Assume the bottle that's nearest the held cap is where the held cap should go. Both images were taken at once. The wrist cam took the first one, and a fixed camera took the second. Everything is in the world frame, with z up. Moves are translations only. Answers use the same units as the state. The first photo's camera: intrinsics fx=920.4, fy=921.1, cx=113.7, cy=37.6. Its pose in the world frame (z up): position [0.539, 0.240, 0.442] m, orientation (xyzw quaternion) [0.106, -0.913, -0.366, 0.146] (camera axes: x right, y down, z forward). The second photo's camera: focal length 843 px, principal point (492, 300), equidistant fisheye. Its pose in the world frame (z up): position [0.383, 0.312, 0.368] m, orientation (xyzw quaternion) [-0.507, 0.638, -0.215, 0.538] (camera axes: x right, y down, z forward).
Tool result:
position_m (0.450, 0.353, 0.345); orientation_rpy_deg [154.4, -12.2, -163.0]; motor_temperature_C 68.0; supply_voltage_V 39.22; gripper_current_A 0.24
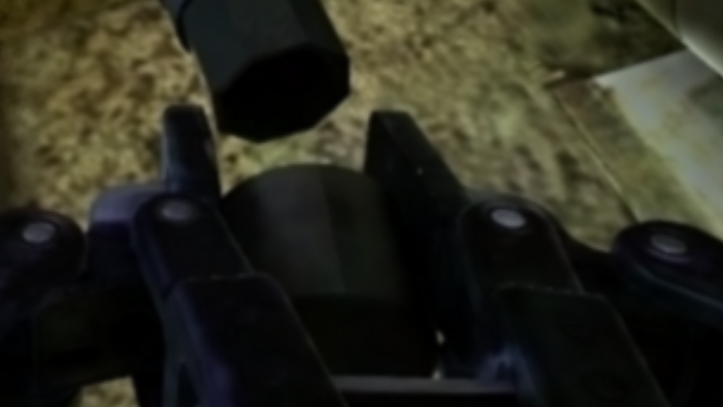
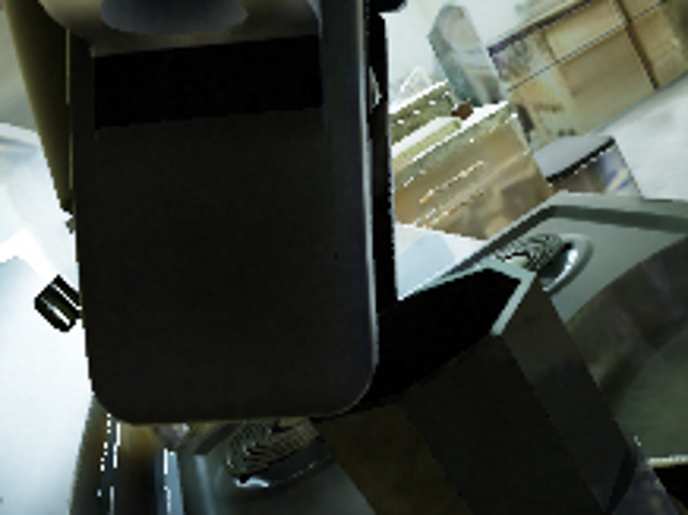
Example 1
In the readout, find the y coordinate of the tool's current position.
0.353
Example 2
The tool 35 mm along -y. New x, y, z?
(0.450, 0.318, 0.345)
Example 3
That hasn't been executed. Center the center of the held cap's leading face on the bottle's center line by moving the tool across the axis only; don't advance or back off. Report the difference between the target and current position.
(-0.001, -0.008, 0.000)
